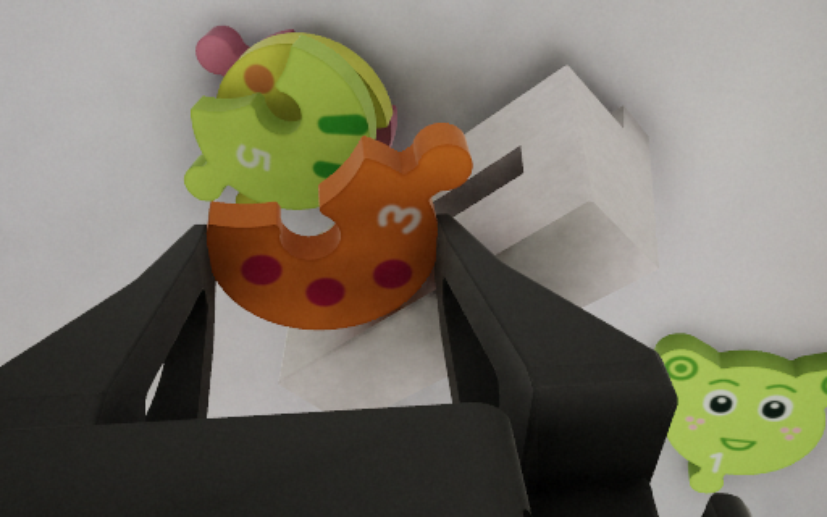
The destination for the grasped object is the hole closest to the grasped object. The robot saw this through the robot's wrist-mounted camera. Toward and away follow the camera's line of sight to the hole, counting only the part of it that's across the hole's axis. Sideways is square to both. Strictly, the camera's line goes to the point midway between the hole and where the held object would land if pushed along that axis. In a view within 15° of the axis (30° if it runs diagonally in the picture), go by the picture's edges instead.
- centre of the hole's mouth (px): x=438, y=212
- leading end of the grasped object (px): x=389, y=299
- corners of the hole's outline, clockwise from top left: x=365, y=245, x=520, y=145, x=523, y=173, x=362, y=273
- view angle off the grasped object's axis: 53°
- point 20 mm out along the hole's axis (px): x=382, y=163
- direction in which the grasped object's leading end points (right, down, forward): [0.56, 0.58, 0.60]
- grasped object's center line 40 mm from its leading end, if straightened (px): x=258, y=202
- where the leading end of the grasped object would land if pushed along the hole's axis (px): x=393, y=302
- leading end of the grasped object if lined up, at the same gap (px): x=435, y=209
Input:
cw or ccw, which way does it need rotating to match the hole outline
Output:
cw
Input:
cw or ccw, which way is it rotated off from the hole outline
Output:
ccw
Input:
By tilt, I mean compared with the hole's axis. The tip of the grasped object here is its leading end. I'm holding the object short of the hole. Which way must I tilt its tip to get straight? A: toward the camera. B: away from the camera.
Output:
A
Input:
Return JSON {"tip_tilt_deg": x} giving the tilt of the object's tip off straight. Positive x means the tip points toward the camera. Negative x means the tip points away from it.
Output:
{"tip_tilt_deg": -5}
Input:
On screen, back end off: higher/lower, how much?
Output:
Higher, 6°
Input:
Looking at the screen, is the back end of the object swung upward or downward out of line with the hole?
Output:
upward
